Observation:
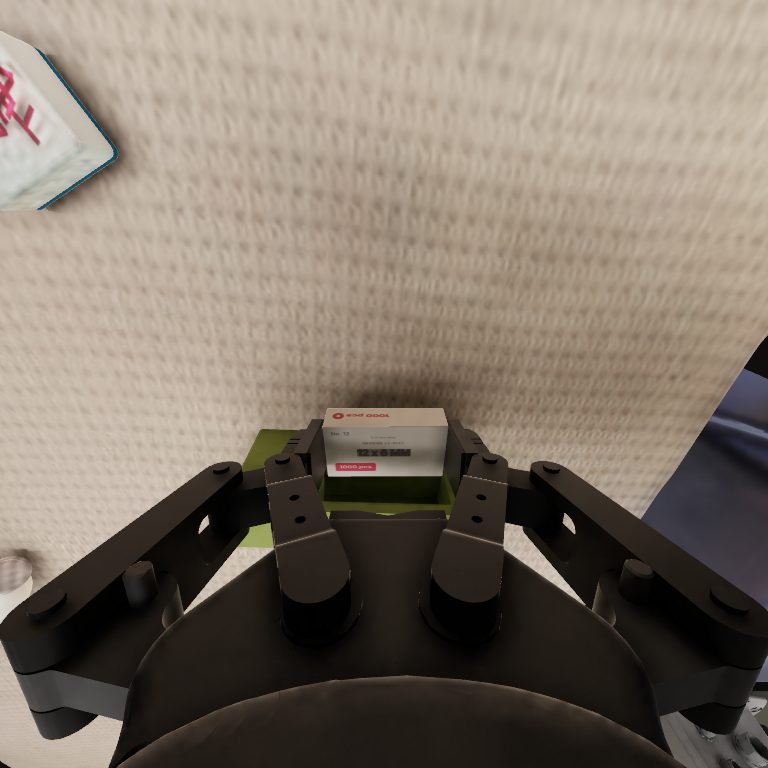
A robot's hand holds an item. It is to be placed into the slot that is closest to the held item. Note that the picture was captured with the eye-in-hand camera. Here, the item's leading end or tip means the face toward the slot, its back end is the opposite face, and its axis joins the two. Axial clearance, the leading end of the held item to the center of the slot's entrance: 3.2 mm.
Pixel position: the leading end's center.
(385,465)

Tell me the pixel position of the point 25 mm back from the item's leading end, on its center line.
(385,425)

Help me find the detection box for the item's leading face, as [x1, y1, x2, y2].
[327, 455, 442, 477]

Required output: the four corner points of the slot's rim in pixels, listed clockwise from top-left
(323,468), (442,472), (451,504), (317,501)

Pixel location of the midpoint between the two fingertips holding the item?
(385,440)

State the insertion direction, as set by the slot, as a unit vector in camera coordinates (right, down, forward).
[-0.07, 0.87, 0.48]

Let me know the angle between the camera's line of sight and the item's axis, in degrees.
46.5°

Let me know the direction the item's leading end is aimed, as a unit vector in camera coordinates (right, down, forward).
[0.00, 0.87, 0.49]

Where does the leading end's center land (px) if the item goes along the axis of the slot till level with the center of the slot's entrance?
(384,470)

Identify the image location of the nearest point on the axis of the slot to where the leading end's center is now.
(385,481)

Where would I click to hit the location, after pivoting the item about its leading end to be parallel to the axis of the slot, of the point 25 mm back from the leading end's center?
(389,425)

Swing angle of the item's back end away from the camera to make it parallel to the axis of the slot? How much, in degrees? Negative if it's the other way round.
0.7

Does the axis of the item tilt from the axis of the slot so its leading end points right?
Yes

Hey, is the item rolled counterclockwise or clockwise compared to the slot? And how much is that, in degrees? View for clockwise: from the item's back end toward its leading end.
Clockwise, 1.4°

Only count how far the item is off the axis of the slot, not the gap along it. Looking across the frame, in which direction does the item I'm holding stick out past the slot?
To the left.

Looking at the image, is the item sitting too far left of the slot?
Yes

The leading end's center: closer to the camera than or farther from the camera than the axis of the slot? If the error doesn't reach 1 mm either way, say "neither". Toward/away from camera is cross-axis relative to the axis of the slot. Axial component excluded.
Farther

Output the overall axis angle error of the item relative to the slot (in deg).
4.1°
